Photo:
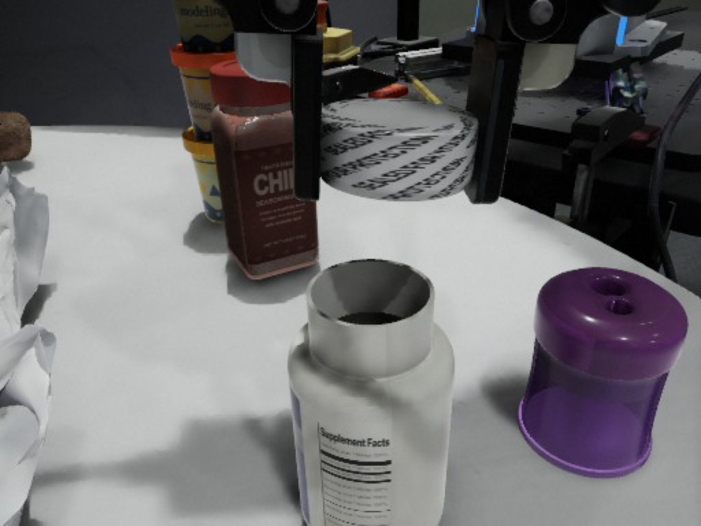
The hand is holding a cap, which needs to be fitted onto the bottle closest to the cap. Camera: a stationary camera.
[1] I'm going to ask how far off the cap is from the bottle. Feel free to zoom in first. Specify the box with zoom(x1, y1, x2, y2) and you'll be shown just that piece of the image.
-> zoom(250, 10, 600, 360)
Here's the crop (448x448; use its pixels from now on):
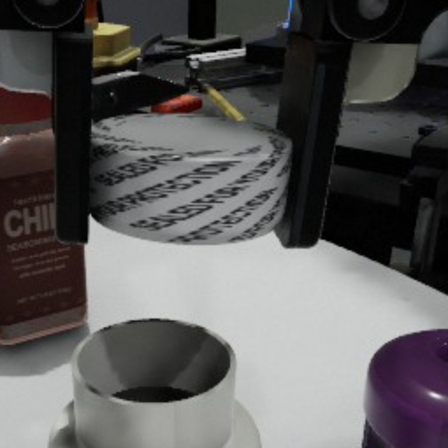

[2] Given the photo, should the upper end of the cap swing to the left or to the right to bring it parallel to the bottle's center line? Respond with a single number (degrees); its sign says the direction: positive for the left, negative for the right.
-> 3

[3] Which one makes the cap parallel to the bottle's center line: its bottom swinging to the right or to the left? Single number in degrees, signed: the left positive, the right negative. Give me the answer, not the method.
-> -3

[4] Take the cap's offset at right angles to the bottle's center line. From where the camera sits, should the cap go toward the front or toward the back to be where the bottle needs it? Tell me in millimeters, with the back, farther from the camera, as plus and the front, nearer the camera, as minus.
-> -14.0 mm

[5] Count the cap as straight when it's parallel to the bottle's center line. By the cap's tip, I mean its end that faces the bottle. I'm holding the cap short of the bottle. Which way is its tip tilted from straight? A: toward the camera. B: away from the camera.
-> A

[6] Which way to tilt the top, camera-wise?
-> Toward the camera.
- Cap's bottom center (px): (183, 212)
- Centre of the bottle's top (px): (153, 358)
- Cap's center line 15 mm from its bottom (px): (188, 138)
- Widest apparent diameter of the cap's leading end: 194 px
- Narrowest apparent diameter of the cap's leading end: 60 px
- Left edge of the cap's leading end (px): (87, 207)
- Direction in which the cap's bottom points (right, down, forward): [-0.04, 0.89, 0.44]
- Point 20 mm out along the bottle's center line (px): (152, 269)
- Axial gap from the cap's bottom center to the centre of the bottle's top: 26.1 mm
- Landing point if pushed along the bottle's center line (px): (182, 324)
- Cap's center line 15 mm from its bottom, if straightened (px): (184, 139)
